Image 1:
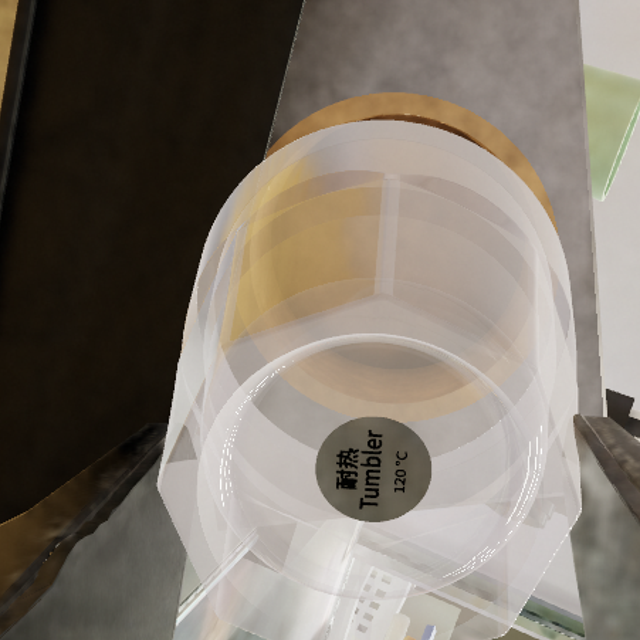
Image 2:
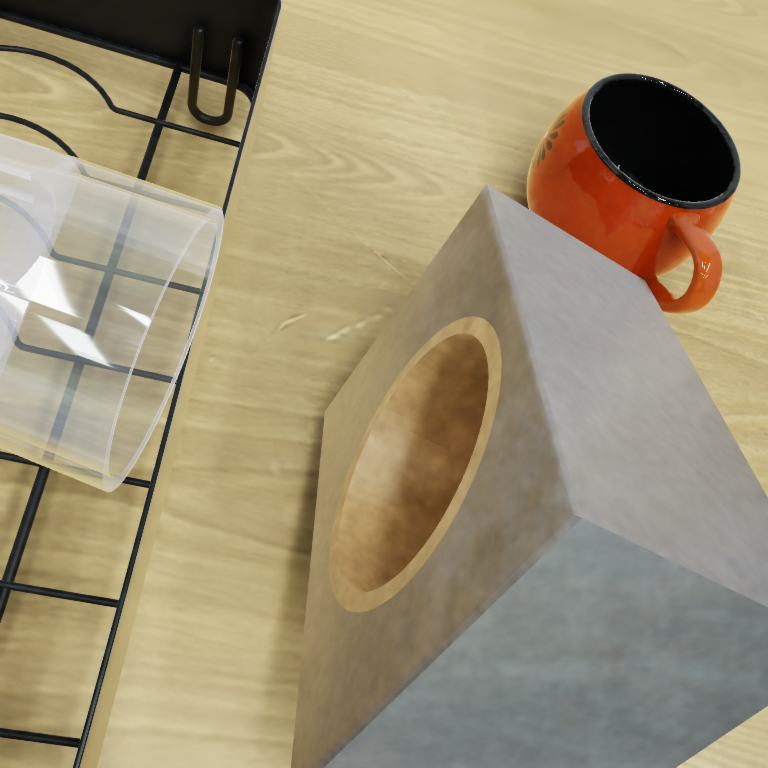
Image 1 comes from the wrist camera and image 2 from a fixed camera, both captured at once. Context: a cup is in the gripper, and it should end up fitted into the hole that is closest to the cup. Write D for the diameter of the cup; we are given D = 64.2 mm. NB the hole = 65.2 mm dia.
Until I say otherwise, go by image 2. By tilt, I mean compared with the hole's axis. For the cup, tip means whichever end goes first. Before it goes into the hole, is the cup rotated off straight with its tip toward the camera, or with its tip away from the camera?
It's rotated with its tip away from the camera.
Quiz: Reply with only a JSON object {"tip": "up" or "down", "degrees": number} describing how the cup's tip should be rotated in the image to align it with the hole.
{"tip": "down", "degrees": 5}
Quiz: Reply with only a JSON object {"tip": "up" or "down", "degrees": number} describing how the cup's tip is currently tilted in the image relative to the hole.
{"tip": "up", "degrees": 5}
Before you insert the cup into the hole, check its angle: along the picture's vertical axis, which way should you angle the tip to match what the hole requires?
Down
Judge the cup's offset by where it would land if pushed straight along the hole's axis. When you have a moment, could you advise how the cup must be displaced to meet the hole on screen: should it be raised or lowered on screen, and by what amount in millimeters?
Raised, 0.9 mm
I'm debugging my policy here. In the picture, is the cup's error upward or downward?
Downward
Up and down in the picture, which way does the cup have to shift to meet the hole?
Up
